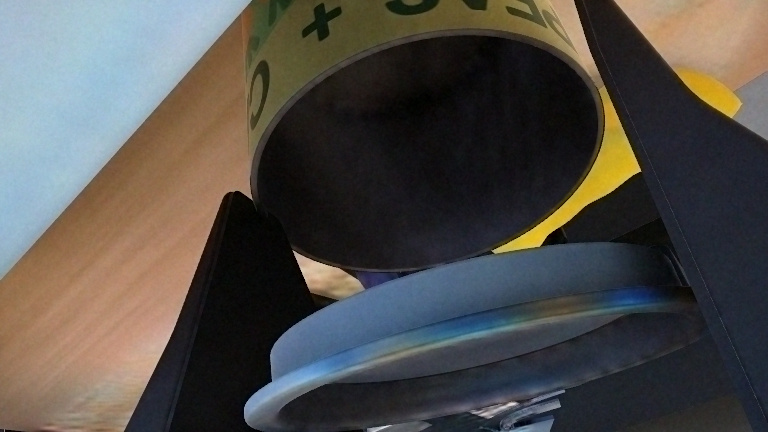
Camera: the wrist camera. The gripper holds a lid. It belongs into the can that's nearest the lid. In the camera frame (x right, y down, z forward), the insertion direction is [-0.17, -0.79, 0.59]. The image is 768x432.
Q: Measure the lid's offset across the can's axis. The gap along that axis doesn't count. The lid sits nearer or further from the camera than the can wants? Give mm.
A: Nearer, 3.5 mm.
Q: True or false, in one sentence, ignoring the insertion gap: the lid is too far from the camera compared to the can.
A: False, it is not too far from the camera.
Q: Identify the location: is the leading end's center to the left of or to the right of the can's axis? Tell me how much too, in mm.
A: left, 0.4 mm
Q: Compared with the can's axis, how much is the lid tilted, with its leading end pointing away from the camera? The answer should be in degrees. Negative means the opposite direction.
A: -12
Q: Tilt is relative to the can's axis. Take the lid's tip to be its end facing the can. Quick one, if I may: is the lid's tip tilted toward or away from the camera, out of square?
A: Toward
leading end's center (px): [468, 323]
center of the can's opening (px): [430, 177]
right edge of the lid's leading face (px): [666, 276]
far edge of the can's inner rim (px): [453, 261]
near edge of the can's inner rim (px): [394, 46]
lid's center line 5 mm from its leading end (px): [476, 356]
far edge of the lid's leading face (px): [478, 358]
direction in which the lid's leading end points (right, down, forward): [-0.19, -0.89, 0.41]
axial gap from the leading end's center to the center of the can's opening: 31.7 mm
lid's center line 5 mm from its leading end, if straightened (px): [476, 354]
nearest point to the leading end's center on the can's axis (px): [473, 332]
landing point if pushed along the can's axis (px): [425, 166]
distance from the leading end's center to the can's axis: 3.5 mm
